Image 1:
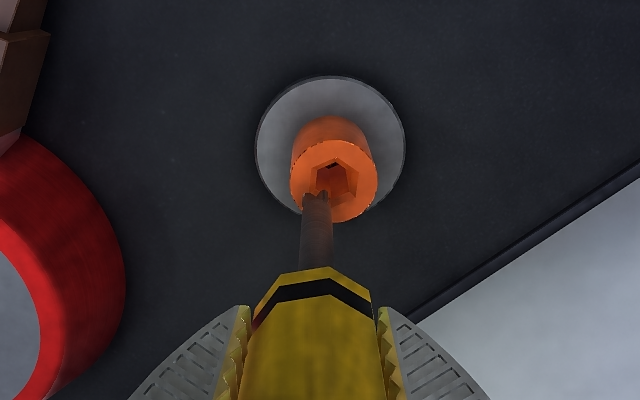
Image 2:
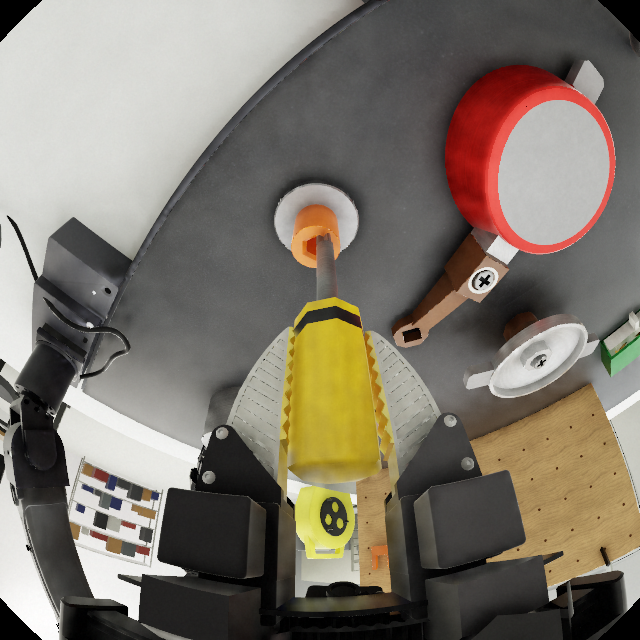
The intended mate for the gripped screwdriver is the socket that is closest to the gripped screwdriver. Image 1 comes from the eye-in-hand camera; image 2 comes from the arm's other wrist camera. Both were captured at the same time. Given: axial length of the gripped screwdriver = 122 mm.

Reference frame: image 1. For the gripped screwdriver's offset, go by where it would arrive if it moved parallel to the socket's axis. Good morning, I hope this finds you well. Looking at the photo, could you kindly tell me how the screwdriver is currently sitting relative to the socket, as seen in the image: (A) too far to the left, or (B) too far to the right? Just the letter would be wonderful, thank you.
A

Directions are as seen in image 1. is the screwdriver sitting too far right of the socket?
no

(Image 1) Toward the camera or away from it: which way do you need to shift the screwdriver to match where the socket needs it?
Toward

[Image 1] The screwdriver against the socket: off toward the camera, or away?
away

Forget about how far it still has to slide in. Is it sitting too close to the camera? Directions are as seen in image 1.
No

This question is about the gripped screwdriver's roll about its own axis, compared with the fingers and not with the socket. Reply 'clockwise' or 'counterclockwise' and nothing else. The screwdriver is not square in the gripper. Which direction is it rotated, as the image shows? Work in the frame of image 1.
counterclockwise

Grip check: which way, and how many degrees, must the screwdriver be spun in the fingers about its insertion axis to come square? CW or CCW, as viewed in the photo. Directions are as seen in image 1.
CW 11°

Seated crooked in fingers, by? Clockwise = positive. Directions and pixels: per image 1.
-11°
